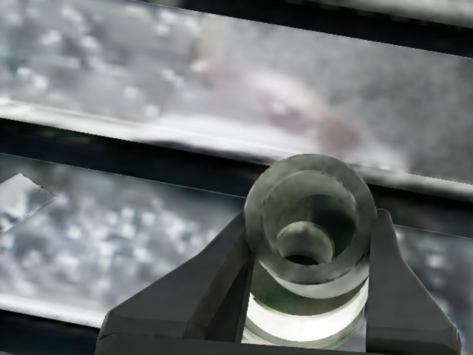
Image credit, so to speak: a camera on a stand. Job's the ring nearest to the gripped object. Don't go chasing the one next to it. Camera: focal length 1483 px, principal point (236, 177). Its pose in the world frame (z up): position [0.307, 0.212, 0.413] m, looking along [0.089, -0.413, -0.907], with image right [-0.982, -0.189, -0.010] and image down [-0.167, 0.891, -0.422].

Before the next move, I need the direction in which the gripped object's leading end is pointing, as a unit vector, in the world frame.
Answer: [-0.08, -0.26, -0.96]
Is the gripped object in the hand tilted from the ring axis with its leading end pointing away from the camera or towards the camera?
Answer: Away
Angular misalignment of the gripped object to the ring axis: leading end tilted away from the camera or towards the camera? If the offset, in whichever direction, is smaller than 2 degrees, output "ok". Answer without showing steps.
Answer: Away
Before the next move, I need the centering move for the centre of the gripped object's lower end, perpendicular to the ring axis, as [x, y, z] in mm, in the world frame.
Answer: [4.0, 1.7, 0.0]
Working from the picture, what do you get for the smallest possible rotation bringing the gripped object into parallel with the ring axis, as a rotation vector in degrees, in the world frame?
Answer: [15, -5, 0]
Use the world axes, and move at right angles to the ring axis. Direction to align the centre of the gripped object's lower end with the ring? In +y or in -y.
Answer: +y
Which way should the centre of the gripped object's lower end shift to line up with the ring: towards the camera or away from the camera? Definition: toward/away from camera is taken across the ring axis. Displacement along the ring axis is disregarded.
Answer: Towards
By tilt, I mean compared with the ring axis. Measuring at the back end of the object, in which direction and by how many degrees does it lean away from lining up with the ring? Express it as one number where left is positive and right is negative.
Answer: +6°
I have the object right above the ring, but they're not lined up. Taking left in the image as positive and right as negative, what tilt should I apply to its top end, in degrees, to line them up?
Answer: -6°
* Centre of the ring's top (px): (303, 249)
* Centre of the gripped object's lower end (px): (319, 237)
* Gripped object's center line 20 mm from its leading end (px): (313, 226)
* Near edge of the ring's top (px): (297, 318)
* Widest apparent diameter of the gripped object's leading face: 123 px
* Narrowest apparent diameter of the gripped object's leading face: 121 px
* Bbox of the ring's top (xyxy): [231, 184, 376, 318]
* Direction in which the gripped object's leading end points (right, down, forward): [0.14, 0.19, 0.97]
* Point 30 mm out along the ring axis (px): (307, 206)
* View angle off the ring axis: 22 degrees
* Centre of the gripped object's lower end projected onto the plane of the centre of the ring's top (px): (318, 246)
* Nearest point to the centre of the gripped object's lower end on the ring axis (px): (304, 240)
